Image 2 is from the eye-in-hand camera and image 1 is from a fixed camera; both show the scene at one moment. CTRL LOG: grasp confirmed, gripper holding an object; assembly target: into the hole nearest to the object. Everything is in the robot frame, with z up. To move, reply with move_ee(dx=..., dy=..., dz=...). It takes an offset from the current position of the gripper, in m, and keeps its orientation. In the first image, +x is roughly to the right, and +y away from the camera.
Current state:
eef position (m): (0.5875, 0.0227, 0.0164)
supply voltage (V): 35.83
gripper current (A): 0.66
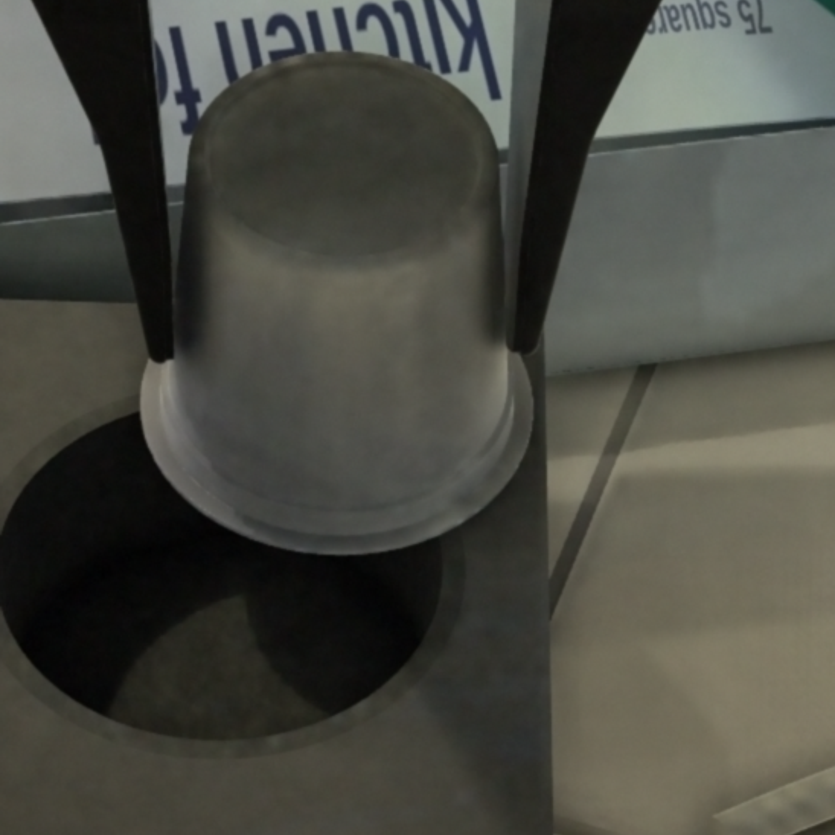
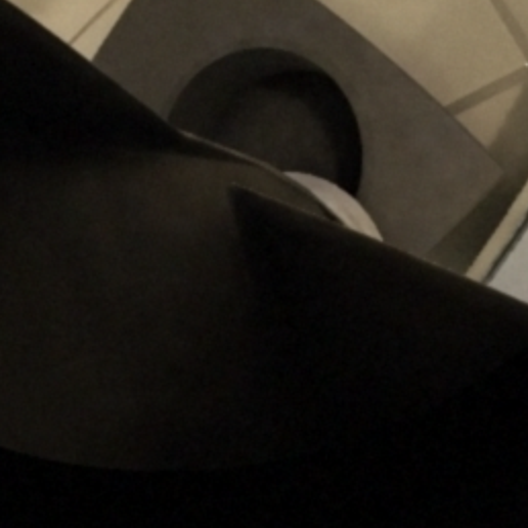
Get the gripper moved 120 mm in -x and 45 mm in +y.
move_ee(dx=-0.1200, dy=0.0450, dz=0.0000)
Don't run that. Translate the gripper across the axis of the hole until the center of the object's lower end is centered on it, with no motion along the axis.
move_ee(dx=-0.0142, dy=-0.0275, dz=0.0000)
